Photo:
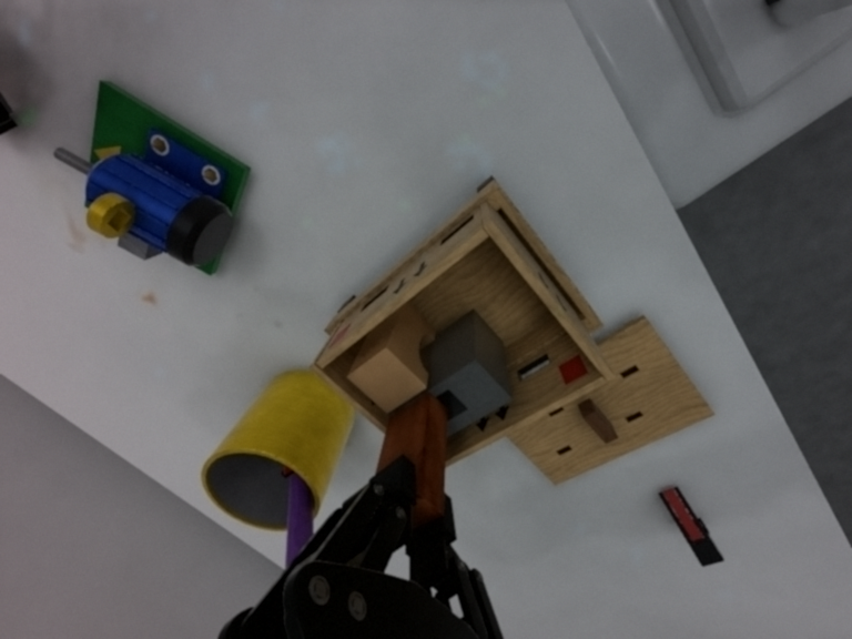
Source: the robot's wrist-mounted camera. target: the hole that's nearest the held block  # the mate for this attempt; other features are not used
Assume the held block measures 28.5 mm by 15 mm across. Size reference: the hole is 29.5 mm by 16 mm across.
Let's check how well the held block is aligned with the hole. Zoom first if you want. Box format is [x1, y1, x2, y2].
[340, 340, 500, 500]
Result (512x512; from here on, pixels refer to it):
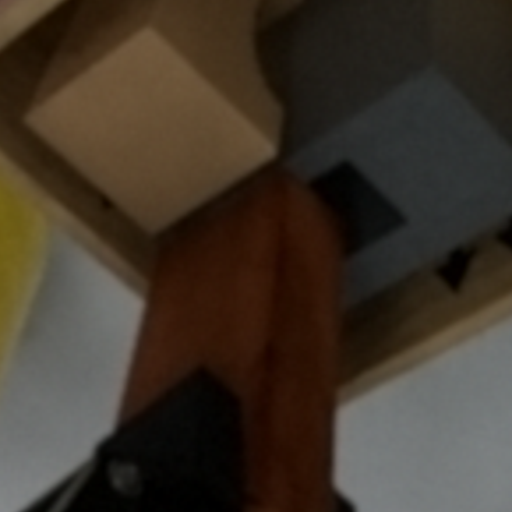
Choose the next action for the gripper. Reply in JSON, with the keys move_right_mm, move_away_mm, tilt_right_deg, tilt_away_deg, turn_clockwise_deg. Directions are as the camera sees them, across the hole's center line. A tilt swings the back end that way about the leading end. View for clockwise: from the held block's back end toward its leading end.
{"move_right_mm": 9.5, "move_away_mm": -1.4, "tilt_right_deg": -1, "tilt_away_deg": 1, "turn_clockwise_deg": -1}
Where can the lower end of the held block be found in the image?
(249, 235)
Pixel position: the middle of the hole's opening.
(309, 232)
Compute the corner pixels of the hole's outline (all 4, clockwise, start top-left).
(210, 243), (346, 157), (411, 221), (274, 302)
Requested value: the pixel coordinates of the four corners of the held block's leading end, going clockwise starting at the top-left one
(155, 246), (286, 163), (346, 223), (215, 302)
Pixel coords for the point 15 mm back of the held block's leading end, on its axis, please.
(240, 302)
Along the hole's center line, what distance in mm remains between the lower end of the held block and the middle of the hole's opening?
1 mm
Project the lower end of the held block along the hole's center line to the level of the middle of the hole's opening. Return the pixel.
(250, 230)
